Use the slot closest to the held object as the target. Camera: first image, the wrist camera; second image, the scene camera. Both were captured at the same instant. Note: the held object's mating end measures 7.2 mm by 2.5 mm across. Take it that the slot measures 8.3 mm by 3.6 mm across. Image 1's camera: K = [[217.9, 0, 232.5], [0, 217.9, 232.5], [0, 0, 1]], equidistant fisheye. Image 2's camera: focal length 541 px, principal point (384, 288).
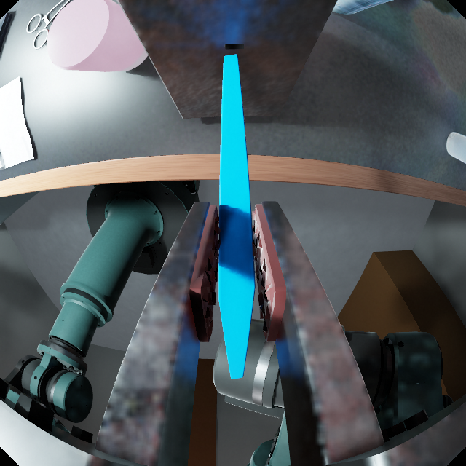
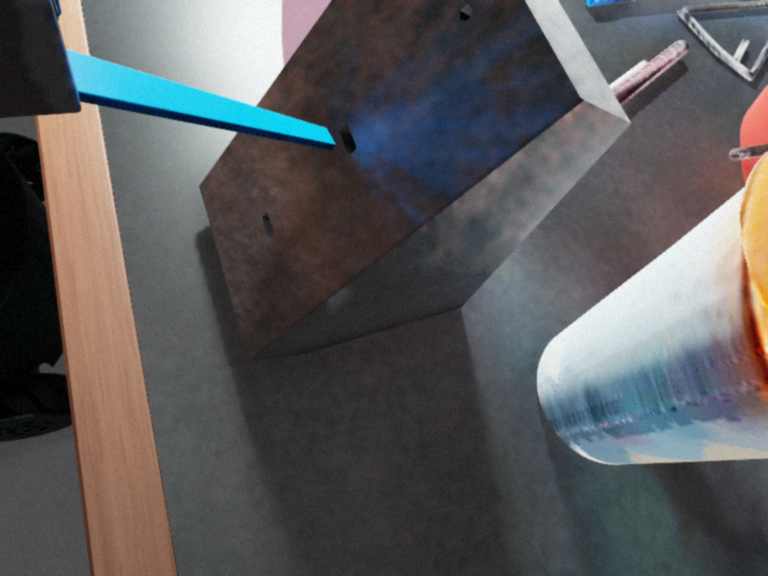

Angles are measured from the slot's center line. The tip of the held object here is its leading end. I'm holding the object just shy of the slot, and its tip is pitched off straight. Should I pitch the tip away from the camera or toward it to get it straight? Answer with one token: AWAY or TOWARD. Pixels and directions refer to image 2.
TOWARD

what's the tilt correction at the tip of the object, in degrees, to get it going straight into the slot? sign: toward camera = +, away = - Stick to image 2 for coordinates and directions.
+2°

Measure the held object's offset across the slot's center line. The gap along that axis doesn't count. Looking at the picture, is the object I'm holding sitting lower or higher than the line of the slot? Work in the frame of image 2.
lower

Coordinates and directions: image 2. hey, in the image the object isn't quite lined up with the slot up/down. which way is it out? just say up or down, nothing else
down

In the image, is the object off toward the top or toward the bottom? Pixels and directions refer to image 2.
Bottom

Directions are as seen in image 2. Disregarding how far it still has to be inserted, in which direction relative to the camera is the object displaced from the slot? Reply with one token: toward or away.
away

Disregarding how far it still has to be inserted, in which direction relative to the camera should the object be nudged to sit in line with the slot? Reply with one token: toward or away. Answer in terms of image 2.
toward
